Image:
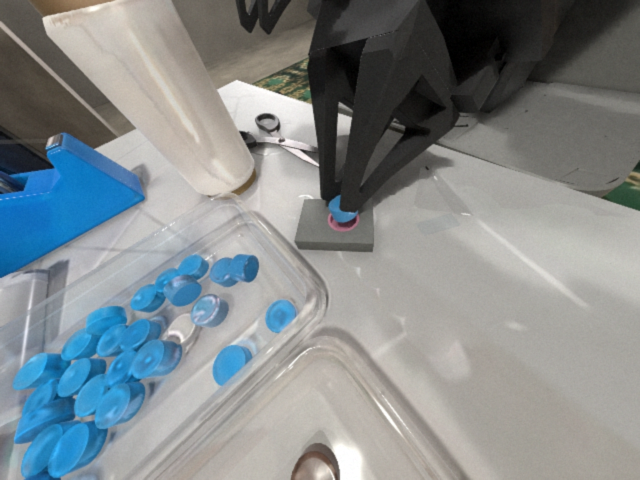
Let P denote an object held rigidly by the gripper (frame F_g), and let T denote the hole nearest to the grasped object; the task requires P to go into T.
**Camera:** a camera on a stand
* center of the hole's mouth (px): (343, 218)
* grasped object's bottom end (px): (345, 214)
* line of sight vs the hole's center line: 39 deg
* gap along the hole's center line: 2.9 mm
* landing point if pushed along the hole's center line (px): (345, 216)

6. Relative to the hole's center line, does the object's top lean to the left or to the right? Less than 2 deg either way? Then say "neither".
left

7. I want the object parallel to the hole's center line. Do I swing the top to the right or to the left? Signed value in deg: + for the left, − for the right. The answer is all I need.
-12

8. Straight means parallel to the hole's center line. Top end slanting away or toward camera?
away

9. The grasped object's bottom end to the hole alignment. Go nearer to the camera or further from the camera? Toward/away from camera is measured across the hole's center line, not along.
nearer

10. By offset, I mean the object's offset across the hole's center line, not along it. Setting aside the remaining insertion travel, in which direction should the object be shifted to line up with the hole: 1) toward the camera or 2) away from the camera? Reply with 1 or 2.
1

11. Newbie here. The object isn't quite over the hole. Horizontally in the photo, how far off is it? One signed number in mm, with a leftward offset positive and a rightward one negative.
-1.9 mm

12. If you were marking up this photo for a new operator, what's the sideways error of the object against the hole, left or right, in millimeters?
Right, 1.9 mm
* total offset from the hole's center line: 2.6 mm
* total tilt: 16 deg
